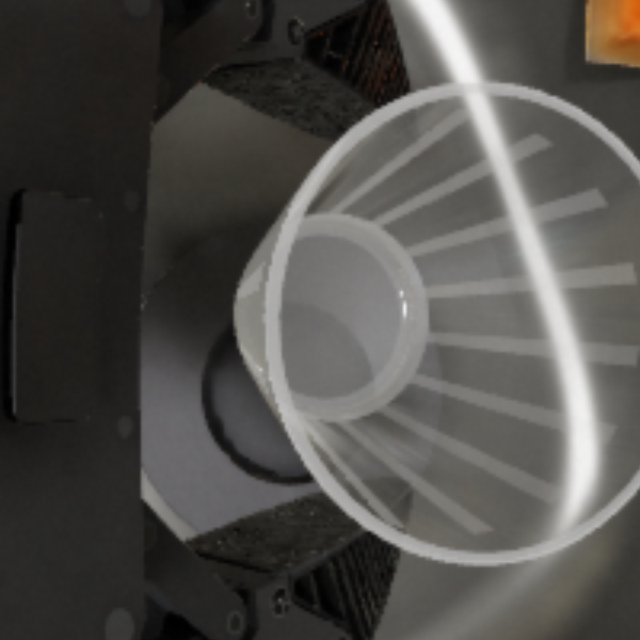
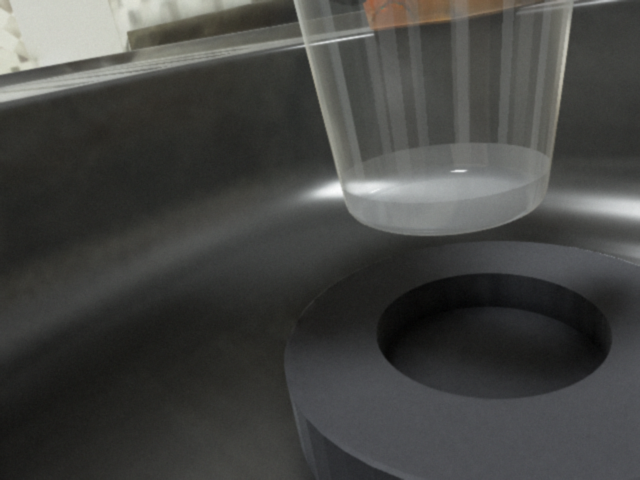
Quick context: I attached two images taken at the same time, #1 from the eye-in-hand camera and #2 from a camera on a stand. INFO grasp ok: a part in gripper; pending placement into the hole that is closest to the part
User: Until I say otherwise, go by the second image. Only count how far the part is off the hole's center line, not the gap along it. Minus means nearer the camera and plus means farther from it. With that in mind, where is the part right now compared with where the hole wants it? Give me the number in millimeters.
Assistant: +26.9 mm

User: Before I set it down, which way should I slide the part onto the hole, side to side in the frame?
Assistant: Right

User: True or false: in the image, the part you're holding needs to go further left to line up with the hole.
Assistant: False
